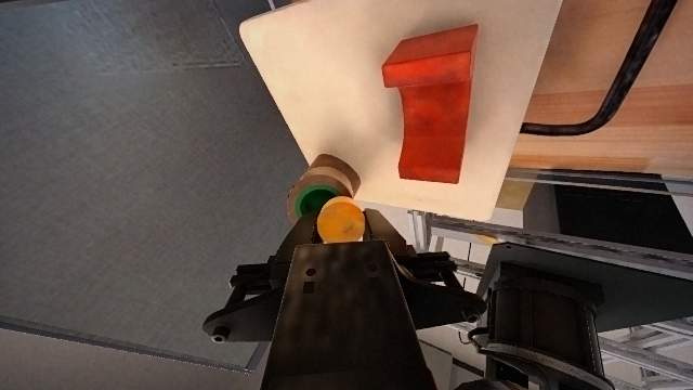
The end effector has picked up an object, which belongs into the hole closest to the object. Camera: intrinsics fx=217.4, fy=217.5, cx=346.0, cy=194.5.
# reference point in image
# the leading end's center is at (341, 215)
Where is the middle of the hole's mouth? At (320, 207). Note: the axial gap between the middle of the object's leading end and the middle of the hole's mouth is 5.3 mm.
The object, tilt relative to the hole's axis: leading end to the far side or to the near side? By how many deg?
10° to the far side
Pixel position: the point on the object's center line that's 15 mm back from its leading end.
(341, 220)
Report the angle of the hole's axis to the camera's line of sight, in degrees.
22
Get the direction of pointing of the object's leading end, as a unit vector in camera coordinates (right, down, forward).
[-0.03, -0.12, 0.99]
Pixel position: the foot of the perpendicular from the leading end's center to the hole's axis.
(319, 210)
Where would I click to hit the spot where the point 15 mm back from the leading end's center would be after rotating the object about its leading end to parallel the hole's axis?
(340, 224)
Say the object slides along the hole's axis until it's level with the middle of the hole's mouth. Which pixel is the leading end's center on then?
(341, 212)
